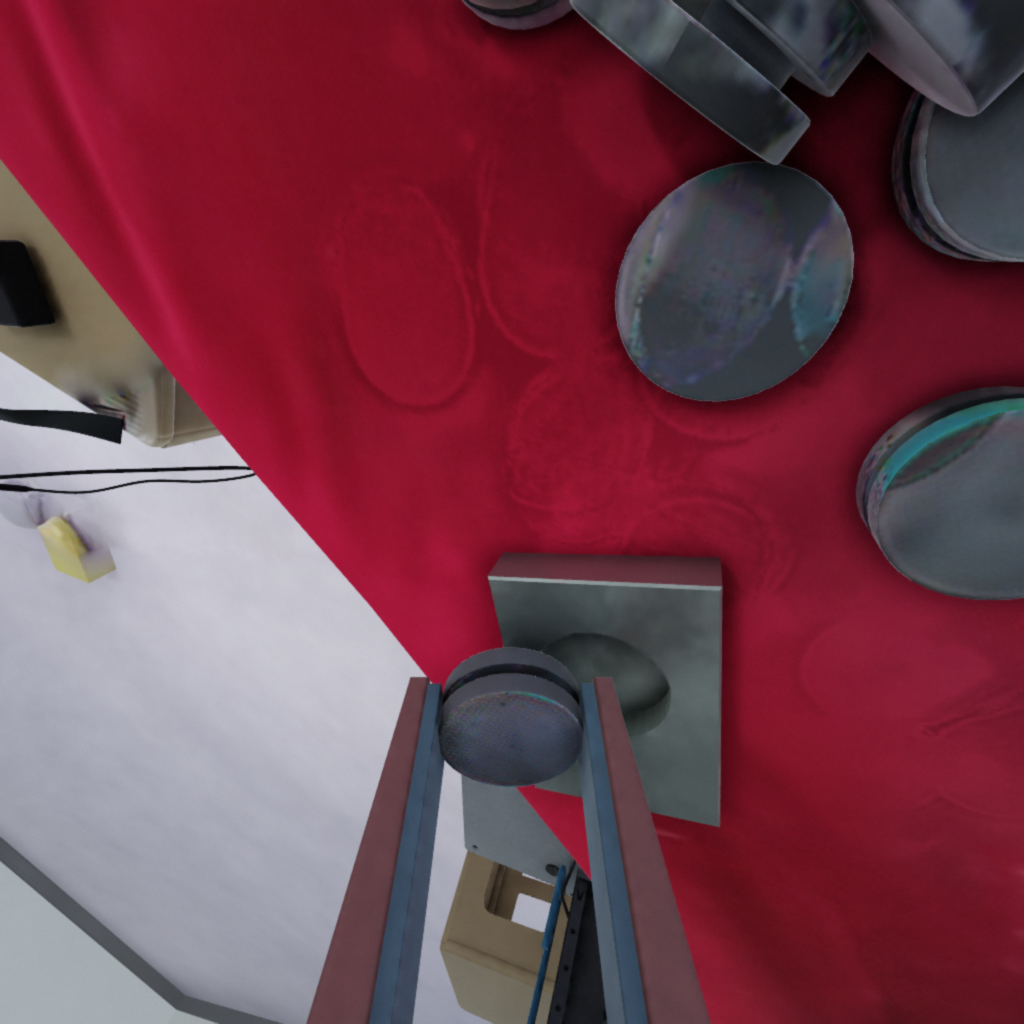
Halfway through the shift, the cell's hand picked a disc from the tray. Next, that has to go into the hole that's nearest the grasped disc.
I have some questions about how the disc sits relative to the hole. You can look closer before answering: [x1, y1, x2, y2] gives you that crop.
[300, 380, 740, 820]
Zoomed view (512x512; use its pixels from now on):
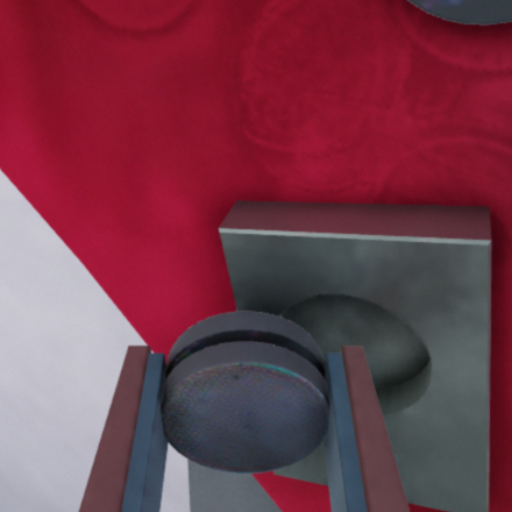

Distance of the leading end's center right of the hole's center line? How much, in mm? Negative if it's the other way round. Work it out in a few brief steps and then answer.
Leading end at [245, 367], hole at [348, 357]
Gap along the axis ≈ 9.5 mm
Pushed straight in, it lands at [259, 335]
Its miss has a component of 90.9 px left
Scale that way ≈ 4.65 px/mm
Offset = 90.9 / 4.65 = 19.5 mm
Answer: -19.5

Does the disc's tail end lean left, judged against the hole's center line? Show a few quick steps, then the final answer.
Leading end at [245, 367]
10 mm back along its center line: [245, 409]
If it were straight, that would be at [229, 406]
The difference has a component of 16.5 px right
At about 5.16 px/mm, that's 16.5 / 5.16 = 3.2 mm
Its tail end leans asin(3.2 / 10) = 19° that way, so its leading end points left
Answer: No

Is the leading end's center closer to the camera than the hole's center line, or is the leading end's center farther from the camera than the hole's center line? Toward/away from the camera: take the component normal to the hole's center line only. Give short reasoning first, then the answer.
Leading end at [245, 367], hole at [348, 357]
Gap along the axis ≈ 9.5 mm
Pushed straight in, it lands at [259, 335]
Its miss has a component of 12.3 px farther from the camera
Scale that way ≈ 3.19 px/mm
Offset = 12.3 / 3.19 = 3.9 mm
Answer: Farther
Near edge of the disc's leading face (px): [260, 310]
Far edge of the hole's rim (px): [328, 406]
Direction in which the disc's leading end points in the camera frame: [0.01, -0.48, 0.88]
